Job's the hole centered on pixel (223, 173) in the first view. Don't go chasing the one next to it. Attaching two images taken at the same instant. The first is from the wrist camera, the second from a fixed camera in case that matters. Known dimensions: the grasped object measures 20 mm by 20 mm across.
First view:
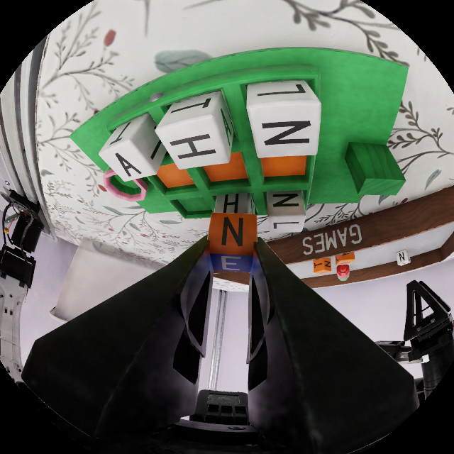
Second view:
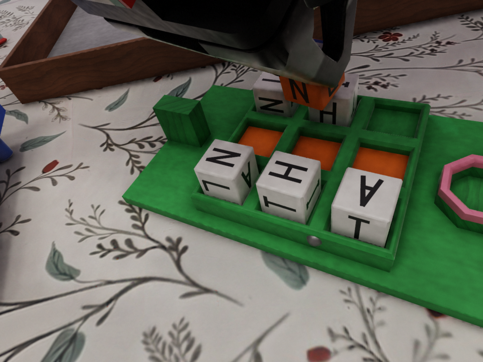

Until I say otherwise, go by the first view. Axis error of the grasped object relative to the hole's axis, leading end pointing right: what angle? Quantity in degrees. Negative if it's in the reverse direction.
-1
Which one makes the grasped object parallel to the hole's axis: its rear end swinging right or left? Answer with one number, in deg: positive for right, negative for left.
-1
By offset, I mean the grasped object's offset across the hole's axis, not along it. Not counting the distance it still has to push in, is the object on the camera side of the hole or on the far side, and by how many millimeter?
On the far side, 12 mm.
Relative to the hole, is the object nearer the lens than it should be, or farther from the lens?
Farther
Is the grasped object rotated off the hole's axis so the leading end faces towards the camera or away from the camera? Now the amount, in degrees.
Away, 9°
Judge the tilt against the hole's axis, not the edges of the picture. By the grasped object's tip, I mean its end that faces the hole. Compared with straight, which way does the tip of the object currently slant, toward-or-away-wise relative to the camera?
Away from the camera
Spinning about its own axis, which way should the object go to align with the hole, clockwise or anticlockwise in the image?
It should go anticlockwise.
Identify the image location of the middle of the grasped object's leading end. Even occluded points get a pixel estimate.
(233, 225)
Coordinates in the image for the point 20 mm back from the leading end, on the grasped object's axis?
(231, 263)
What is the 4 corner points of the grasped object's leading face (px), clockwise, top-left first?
(211, 210), (257, 212), (252, 237), (214, 235)
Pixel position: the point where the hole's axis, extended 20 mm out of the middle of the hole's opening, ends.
(218, 208)
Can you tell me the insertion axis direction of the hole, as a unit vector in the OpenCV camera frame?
[0.10, -0.90, 0.43]
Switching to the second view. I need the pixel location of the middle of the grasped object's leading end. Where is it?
(314, 90)
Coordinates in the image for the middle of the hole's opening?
(313, 147)
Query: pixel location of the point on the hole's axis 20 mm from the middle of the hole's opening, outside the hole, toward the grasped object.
(312, 113)
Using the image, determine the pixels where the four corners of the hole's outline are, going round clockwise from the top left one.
(298, 126), (346, 135), (331, 170), (281, 159)
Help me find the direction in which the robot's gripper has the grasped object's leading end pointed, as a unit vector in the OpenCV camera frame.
[0.30, 0.53, 0.79]
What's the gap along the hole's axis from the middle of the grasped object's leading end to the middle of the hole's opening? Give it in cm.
2.1 cm
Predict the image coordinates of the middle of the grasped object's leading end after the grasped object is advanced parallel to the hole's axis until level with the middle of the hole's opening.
(315, 127)
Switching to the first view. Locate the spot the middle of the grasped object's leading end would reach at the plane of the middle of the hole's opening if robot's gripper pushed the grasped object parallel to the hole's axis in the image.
(237, 189)
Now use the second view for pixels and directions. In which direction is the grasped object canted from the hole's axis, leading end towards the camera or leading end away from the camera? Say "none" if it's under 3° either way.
Away
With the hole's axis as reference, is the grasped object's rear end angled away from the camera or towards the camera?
Towards
